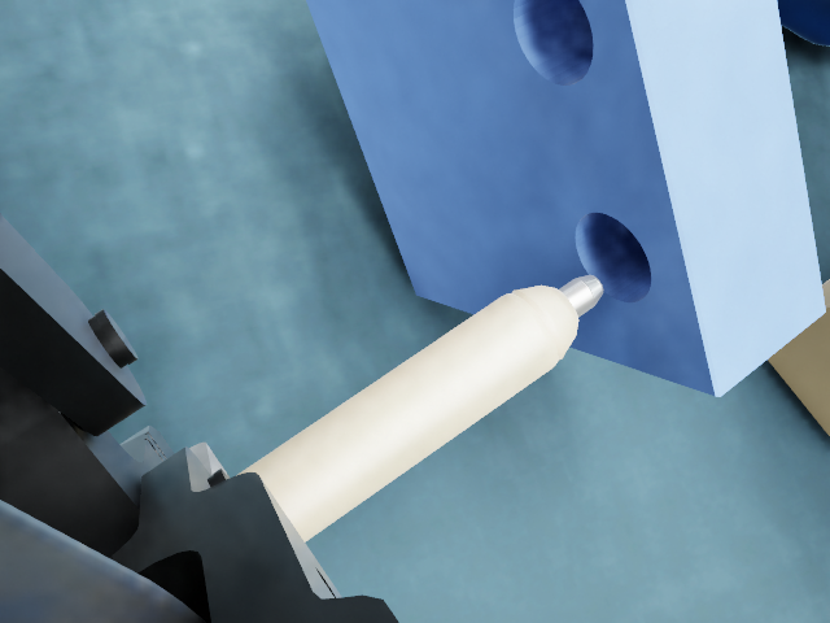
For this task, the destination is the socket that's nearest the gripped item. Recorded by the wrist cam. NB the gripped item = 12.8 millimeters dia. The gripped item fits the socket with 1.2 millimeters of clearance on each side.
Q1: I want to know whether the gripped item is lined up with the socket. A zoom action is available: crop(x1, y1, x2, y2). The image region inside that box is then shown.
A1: crop(330, 160, 710, 540)
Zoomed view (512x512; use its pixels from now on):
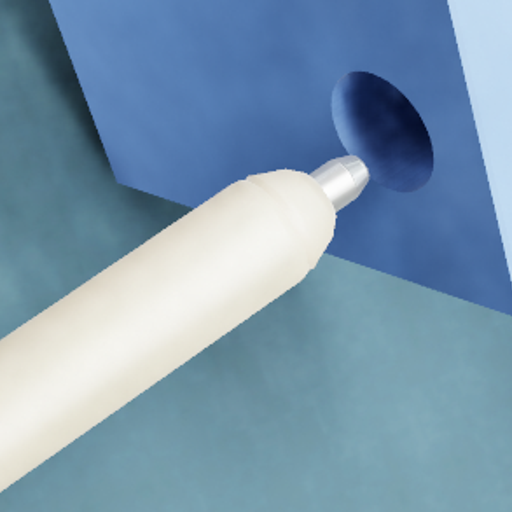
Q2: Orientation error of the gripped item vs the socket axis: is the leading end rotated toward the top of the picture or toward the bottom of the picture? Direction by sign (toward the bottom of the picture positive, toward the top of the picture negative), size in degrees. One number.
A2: -1
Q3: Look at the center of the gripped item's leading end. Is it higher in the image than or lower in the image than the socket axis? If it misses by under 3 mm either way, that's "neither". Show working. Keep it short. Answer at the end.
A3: Leading end at [361, 166], socket at [380, 132]
Gap along the axis ≈ 4.7 mm
Pushed straight in, it lands at [391, 146]
Its miss has a component of 17.3 px toward the bottom of the picture
Scale that way ≈ 8.97 px/mm
Offset = 17.3 / 8.97 = 1.9 mm
=> neither
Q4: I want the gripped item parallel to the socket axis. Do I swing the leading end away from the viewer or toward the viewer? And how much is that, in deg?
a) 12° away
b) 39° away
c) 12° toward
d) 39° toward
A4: a
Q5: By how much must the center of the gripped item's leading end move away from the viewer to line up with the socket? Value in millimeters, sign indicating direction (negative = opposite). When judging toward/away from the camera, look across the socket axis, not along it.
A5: 0.2
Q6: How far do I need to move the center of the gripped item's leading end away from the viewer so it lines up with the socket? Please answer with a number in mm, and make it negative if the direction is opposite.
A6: 0.2
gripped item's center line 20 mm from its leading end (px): [215, 266]
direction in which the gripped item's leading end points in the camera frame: [0.82, -0.54, 0.19]
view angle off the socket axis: 55°
